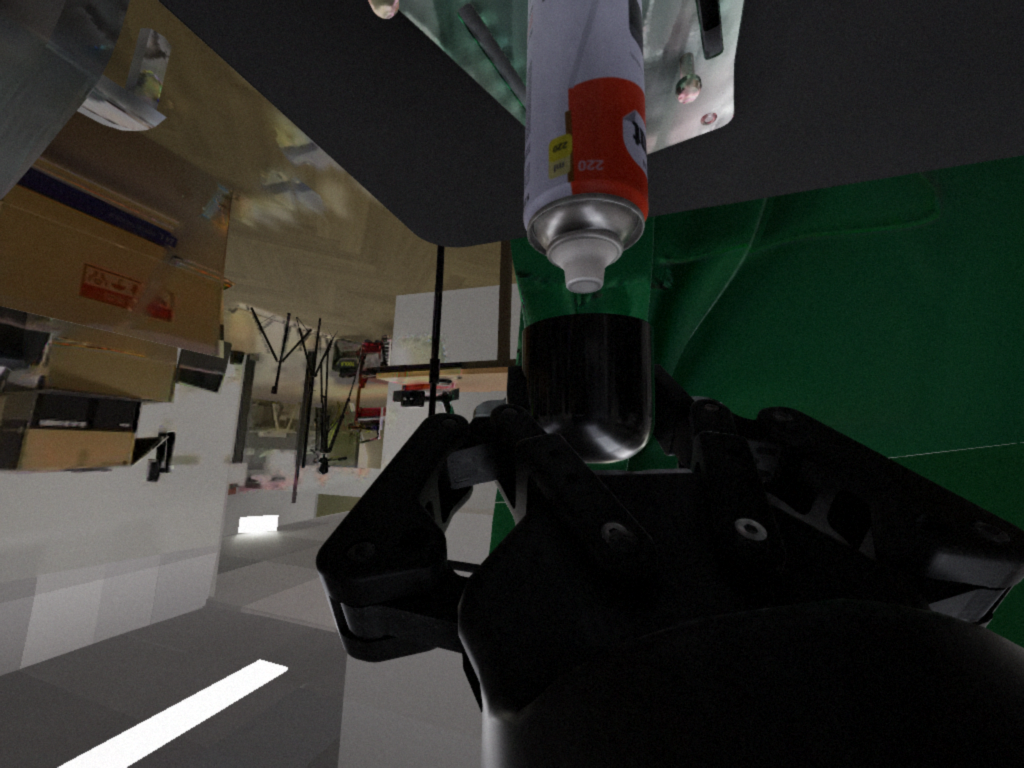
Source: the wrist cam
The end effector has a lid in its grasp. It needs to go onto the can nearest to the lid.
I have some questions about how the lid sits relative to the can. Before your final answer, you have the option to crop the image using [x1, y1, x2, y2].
[410, 260, 680, 530]
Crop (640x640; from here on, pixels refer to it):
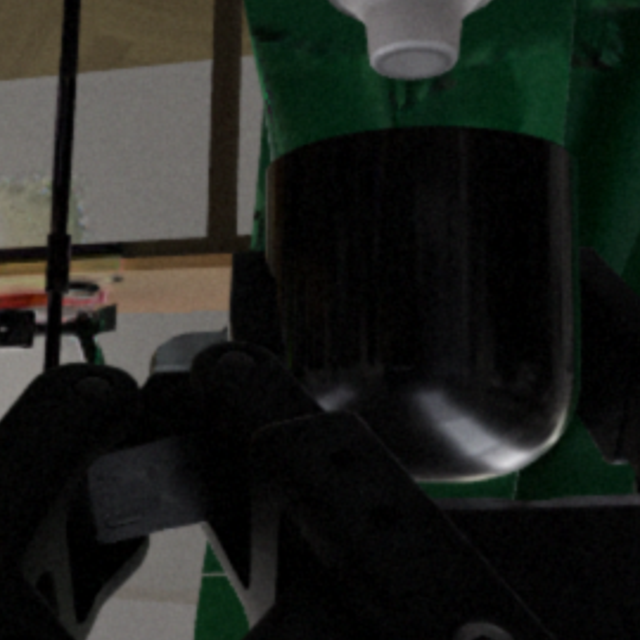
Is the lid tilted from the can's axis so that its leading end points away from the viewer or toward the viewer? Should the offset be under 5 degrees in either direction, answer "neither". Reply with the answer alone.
neither
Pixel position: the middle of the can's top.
(413, 64)
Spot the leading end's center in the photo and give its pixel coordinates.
(416, 175)
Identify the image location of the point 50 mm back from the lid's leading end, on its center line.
(419, 462)
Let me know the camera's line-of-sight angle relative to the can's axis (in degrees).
67 degrees
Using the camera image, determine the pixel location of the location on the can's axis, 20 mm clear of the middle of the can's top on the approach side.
(414, 172)
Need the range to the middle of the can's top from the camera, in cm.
17.3 cm
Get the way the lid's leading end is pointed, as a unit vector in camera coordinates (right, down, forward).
[0.02, -0.99, 0.15]
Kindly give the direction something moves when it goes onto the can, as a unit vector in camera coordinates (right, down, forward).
[0.02, -0.99, 0.16]
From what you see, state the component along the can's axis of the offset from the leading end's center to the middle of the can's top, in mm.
20 mm
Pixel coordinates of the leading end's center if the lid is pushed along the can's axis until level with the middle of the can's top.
(416, 67)
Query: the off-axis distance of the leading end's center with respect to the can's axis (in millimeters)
2 mm
